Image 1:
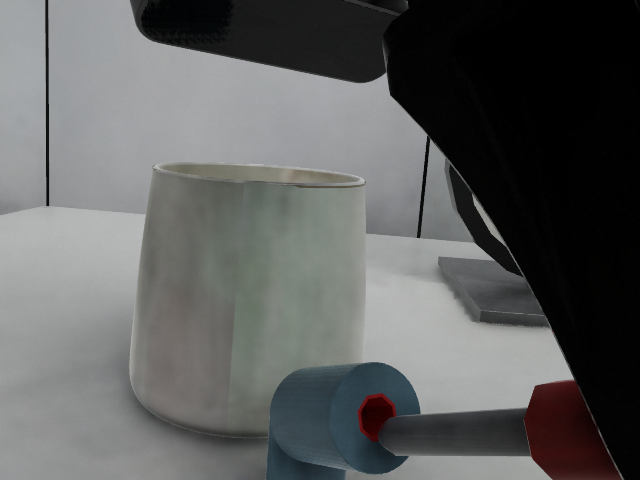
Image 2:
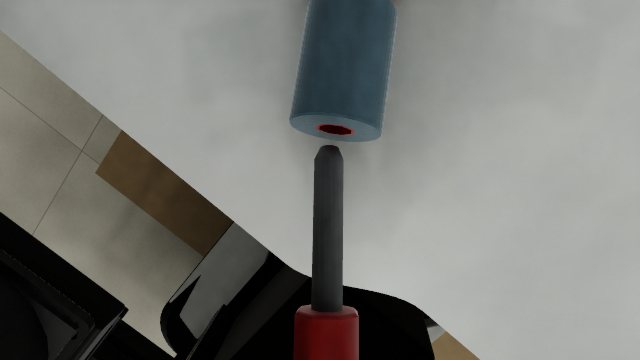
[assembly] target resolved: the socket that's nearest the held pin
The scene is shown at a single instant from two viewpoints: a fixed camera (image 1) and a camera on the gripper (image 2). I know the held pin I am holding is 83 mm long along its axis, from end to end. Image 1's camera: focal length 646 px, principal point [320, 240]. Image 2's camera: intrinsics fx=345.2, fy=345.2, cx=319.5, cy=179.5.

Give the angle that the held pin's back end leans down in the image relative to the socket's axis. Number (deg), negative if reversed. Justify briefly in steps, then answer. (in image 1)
Leading end at [386, 435]
30 mm back along its center line: [491, 432]
If it were straight, that would be at [477, 444]
The difference has a component of 12.8 px up in the image
At about 5.6 px/mm, that's 12.8 / 5.6 = 2.3 mm
Its back end leans asin(2.3 / 30) = 4° that way, so its leading end points down in the image
=> -4
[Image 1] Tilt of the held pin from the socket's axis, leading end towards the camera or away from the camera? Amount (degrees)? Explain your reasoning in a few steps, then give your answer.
If it were straight, the held pin would be seen about 34° from end-on
It's seen about 41° from end-on
Its back end leans 41 - 34 = 7° away from the camera, so its leading end points towards the camera
=> Towards, 7°
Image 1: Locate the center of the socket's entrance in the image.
[377, 417]
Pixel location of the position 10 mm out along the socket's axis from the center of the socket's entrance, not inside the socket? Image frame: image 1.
[403, 418]
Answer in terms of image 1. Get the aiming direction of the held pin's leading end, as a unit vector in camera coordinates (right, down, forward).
[-0.58, 0.25, 0.77]
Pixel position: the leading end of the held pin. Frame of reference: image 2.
[329, 147]
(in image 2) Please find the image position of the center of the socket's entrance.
[334, 129]
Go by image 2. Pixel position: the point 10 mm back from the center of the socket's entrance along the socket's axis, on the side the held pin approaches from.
[329, 166]
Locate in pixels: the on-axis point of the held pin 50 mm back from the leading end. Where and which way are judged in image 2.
[326, 336]
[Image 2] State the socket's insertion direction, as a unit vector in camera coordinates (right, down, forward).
[0.15, -0.98, 0.11]
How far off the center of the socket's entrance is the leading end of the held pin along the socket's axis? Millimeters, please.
4.1 mm
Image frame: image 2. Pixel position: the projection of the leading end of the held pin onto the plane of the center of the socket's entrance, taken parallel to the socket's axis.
[331, 132]
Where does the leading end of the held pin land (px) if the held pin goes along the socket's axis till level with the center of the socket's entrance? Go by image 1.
[376, 434]
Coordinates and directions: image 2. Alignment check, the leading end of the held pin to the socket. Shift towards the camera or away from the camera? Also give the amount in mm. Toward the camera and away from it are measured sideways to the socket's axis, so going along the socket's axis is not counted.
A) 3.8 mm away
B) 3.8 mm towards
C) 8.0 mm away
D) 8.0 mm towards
B
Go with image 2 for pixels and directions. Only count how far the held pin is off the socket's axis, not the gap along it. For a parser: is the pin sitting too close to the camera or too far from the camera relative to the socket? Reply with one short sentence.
It is too far from the camera.
